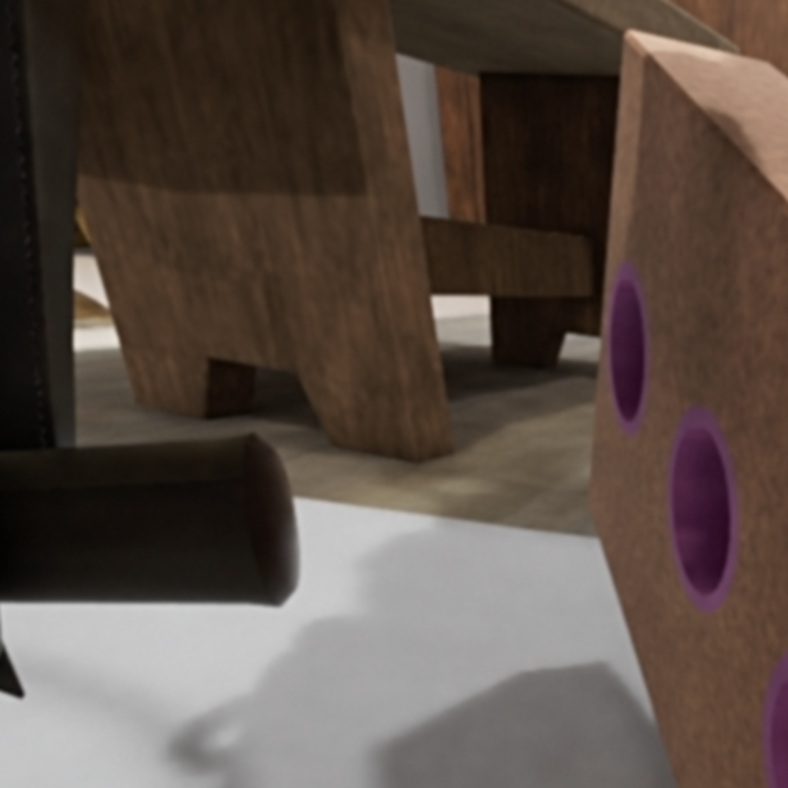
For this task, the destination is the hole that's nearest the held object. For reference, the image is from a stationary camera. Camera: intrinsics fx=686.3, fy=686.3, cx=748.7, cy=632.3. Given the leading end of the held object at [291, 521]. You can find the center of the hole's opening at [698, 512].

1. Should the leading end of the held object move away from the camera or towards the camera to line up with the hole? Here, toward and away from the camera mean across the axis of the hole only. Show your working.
Leading end at [291, 521], hole at [698, 512]
Gap along the axis ≈ 48.6 mm
Pushed straight in, it lands at [708, 504]
Its miss has a component of 10.7 px towards the camera
Scale that way ≈ 2.47 px/mm
Offset = 10.7 / 2.47 = 4.3 mm
Final answer: away
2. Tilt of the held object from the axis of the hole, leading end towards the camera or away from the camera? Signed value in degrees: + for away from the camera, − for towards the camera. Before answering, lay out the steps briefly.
If it were straight, the held object would be seen about 99° from end-on
It's seen about 99° from end-on
Its tail end leans 99 - 99 = 0°
Final answer: 0
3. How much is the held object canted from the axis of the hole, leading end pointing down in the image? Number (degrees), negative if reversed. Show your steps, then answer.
Leading end at [291, 521]
20 mm back along its center line: [49, 528]
If it were straight, that would be at [50, 531]
The difference has a component of 2.7 px up in the image
At about 10.61 px/mm, that's 2.7 / 10.61 = 0.3 mm
Its tail end leans asin(0.3 / 20) = 1° that way, so its leading end points down in the image
Final answer: 1
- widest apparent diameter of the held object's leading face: 163 px
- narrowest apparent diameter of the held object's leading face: 29 px
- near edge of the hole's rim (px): [730, 511]
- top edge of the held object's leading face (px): [279, 439]
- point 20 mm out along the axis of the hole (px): [554, 518]
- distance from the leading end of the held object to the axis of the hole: 4.5 mm
